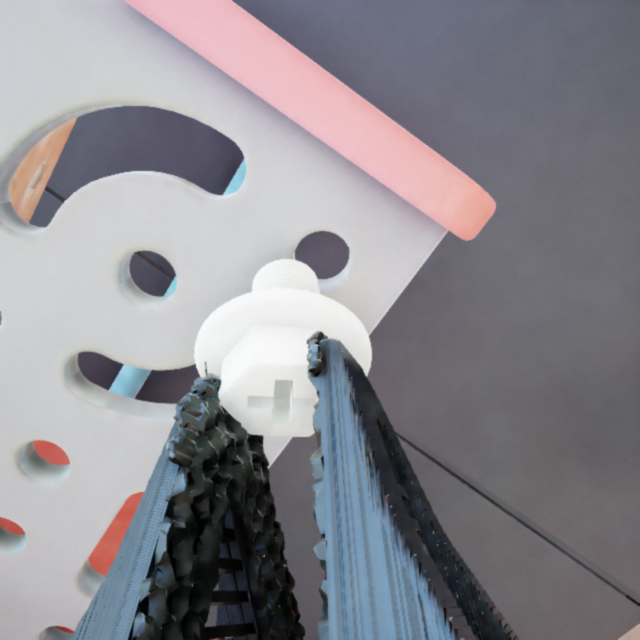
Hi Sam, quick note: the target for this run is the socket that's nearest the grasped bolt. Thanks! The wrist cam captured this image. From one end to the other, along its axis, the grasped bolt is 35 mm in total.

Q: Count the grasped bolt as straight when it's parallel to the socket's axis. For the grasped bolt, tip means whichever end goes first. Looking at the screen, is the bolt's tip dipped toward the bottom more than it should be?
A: No
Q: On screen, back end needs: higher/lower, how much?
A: Higher, 22°
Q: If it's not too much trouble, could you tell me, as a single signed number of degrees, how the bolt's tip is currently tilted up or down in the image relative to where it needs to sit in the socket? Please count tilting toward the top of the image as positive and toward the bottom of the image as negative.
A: +22°
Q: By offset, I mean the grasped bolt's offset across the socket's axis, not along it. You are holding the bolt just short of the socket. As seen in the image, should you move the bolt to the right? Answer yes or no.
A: Yes
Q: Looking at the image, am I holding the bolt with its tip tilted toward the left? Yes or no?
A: Yes
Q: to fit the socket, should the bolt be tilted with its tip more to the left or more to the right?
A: right
